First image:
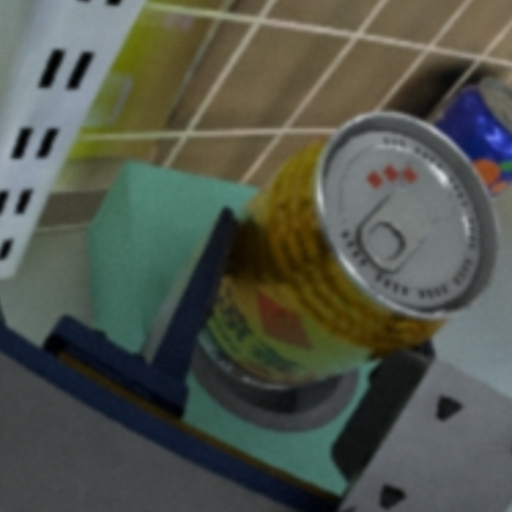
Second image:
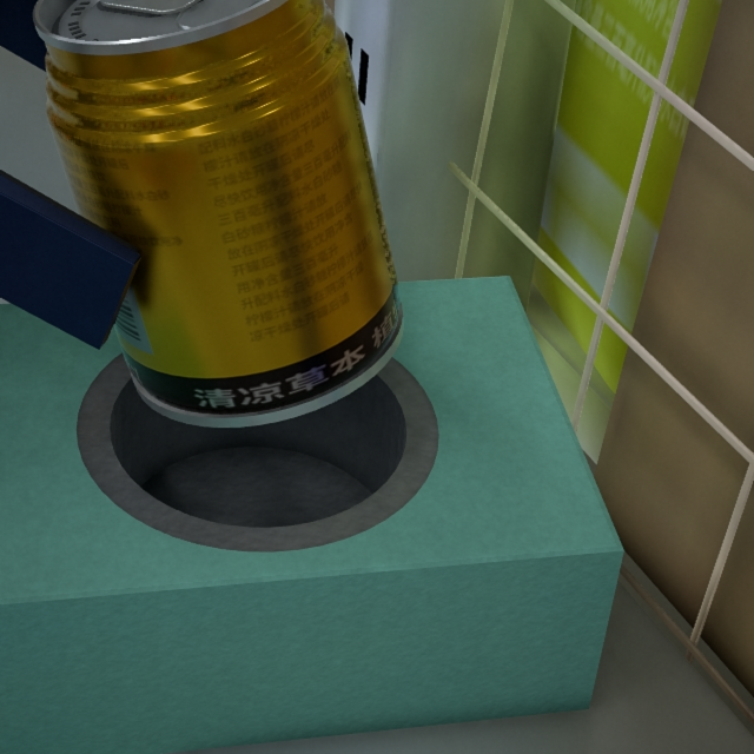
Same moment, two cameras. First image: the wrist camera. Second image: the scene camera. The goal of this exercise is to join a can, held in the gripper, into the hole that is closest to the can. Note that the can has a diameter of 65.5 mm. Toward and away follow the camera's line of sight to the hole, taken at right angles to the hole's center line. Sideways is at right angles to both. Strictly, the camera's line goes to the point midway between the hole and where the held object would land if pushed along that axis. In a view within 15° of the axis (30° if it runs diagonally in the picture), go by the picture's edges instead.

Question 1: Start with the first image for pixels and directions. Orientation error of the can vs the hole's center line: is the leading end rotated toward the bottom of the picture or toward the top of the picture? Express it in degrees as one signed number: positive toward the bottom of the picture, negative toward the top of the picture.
-6
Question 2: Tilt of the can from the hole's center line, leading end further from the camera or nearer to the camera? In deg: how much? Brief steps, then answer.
If it were straight, the can would be seen about 43° from end-on
It's seen about 29° from end-on
Its rear end leans 43 - 29 = 14° nearer to the camera, so its leading end points further from the camera
Answer: further, 14°
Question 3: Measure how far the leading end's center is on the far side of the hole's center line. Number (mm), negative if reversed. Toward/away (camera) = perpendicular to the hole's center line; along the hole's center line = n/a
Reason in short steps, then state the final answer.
The first image: leading end at (271, 303), hole at (271, 331)
The second image: leading end at (268, 344), hole at (259, 424)
Let g be the gap along the axis, d the offset away from the first image's camera, and s the offset downward in the first image
s ≈ -7.7 mm
In the first image it looks 7.2 mm out along the axis: 0.67 g + 0.75 d + 0.02 s = 7.2
In the second image it looks 18.8 mm out along the axis: 0.76 g - 0.44 d - 0.48 s = 18.8
Solving: g = 16.8 mm, d = -5.2 mm
Answer: -5.2
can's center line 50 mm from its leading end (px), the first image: (339, 260)
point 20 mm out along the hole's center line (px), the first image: (297, 307)
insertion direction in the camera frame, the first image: [-0.59, 0.64, 0.50]
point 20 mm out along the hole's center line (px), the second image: (261, 358)
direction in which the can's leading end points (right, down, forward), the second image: [0.19, 0.81, 0.55]
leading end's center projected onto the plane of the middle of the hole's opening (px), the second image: (266, 399)
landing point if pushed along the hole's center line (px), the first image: (250, 323)
